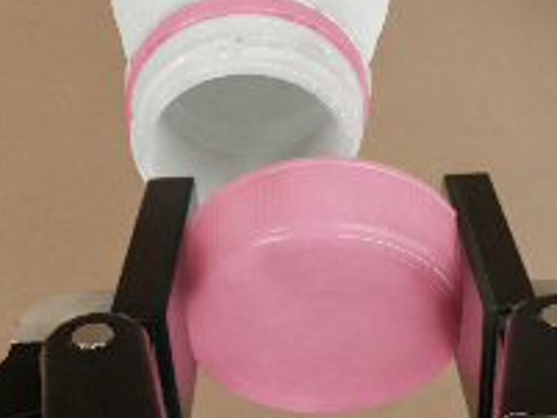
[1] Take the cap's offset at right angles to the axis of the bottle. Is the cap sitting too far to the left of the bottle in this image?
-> No
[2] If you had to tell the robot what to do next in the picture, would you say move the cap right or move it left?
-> I'd say move it left.
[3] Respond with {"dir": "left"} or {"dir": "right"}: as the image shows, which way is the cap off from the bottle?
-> {"dir": "right"}
